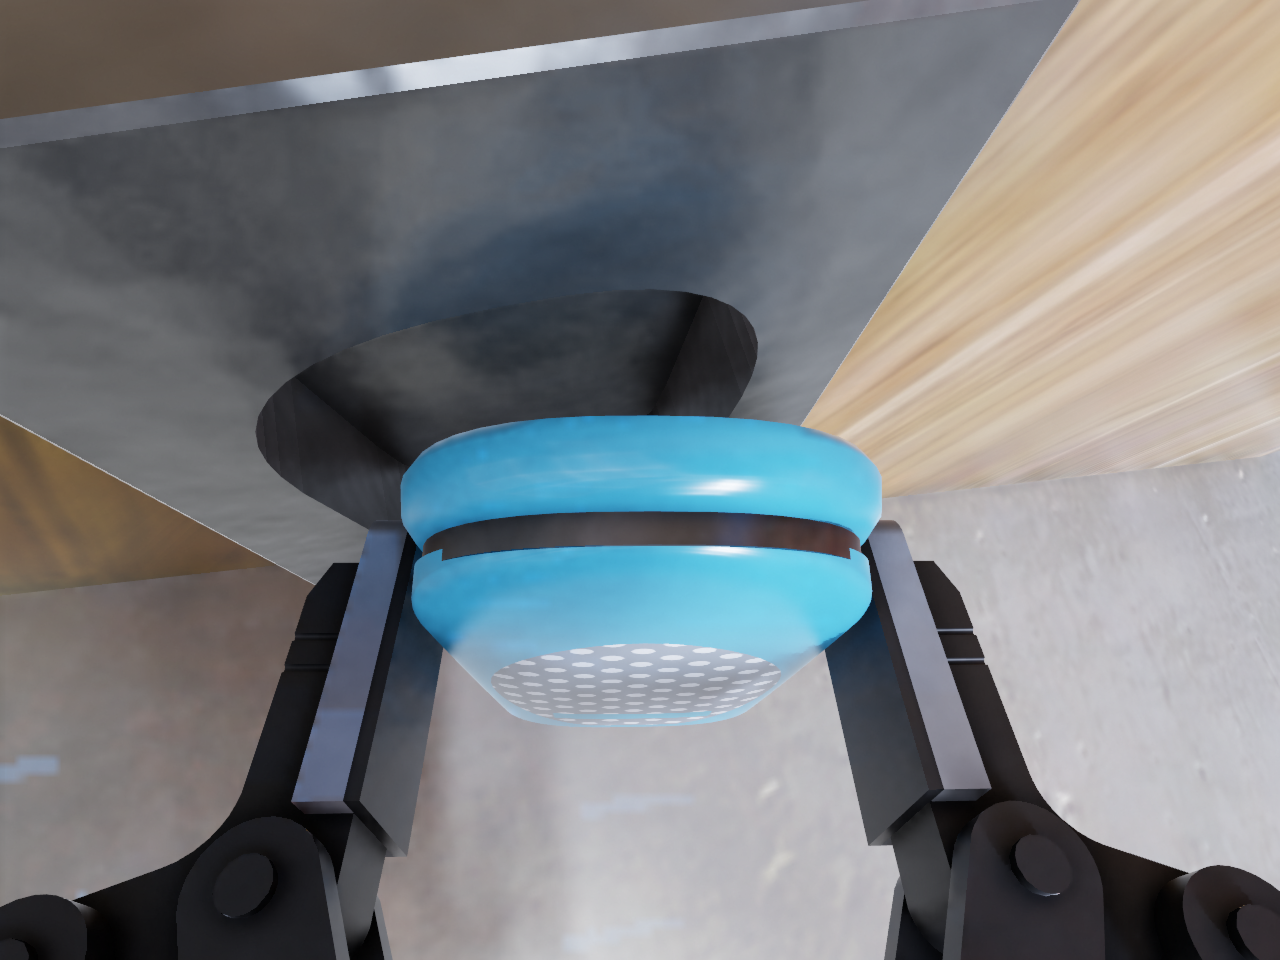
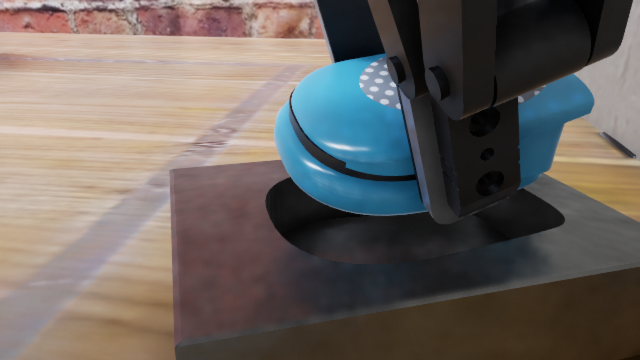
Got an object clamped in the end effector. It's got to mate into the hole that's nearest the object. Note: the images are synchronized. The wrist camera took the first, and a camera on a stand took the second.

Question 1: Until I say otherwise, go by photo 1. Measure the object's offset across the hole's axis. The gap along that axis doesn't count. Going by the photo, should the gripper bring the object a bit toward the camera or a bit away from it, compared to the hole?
A bit toward the camera, 5.1 mm.

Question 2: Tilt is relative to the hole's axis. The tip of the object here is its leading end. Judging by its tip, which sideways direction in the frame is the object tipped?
Right

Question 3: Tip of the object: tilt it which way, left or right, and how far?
14.2° to the left

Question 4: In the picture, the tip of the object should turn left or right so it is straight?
left

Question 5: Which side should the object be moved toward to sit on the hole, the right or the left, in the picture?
left

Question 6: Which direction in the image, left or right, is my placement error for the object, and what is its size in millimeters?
Right, 12.0 mm
